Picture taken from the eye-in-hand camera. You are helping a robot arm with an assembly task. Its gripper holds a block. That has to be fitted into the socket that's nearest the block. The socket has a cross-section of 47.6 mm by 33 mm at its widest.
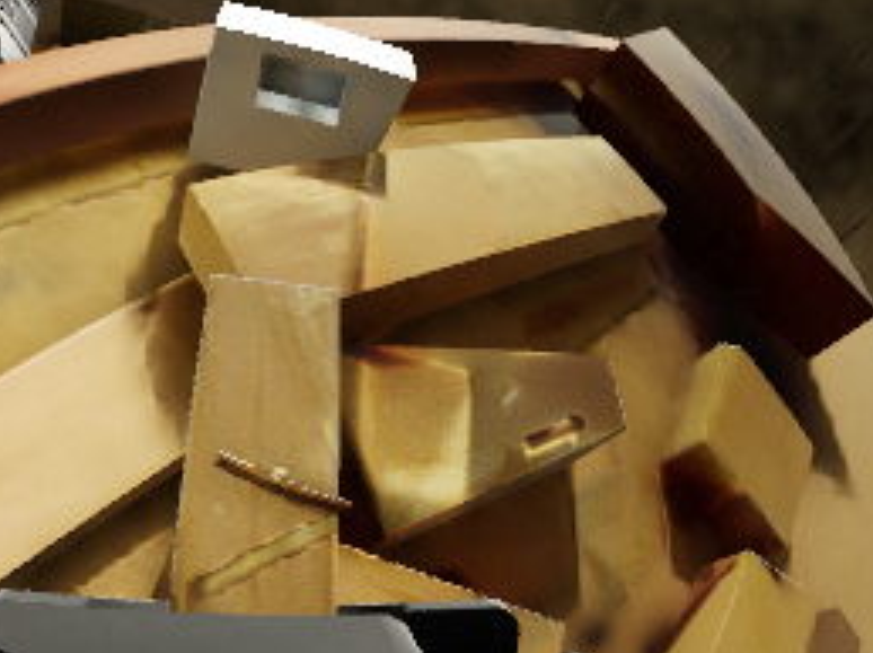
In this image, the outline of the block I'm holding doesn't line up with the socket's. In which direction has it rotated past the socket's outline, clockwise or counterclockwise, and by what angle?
Counterclockwise, 8°.

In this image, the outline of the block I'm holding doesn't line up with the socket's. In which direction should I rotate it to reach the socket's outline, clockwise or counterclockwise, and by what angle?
Clockwise, 8°.

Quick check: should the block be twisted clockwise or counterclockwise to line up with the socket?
clockwise
